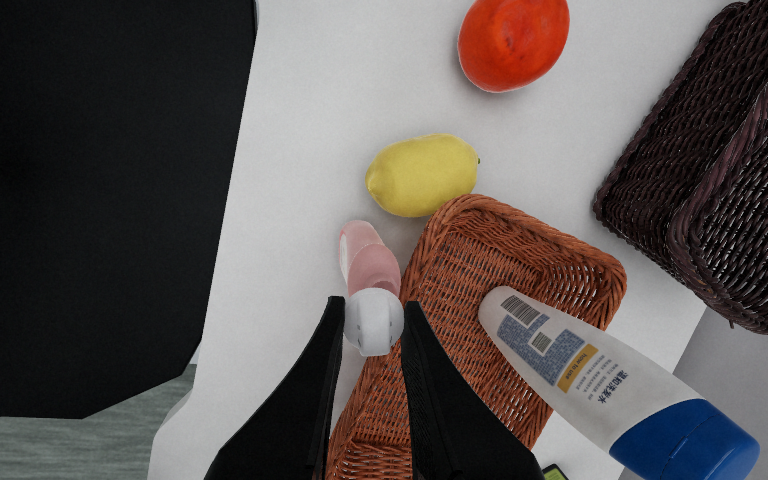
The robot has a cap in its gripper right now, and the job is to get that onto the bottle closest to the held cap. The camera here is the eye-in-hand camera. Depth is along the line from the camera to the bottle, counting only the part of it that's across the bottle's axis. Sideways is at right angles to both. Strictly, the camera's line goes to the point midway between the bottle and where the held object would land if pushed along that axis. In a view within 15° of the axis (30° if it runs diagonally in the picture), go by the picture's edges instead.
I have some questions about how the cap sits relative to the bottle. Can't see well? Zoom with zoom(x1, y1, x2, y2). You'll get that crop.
zoom(300, 240, 430, 370)
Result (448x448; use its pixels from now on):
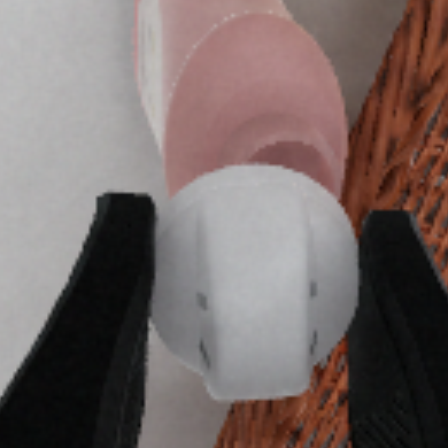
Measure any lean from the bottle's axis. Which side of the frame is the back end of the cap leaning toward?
Left
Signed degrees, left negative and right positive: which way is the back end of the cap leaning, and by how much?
-7°
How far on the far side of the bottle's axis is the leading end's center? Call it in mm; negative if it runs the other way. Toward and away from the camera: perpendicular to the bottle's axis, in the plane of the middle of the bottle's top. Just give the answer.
-6
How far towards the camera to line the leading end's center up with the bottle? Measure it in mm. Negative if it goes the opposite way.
-6
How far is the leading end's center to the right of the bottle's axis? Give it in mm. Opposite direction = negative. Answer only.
-9
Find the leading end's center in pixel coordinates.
(250, 259)
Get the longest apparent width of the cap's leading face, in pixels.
214
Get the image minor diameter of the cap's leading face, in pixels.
189
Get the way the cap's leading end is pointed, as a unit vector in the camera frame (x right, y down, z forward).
[-0.10, -0.27, 0.96]
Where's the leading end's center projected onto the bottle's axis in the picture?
(324, 266)
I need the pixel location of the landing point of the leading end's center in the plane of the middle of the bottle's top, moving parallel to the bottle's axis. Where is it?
(220, 181)
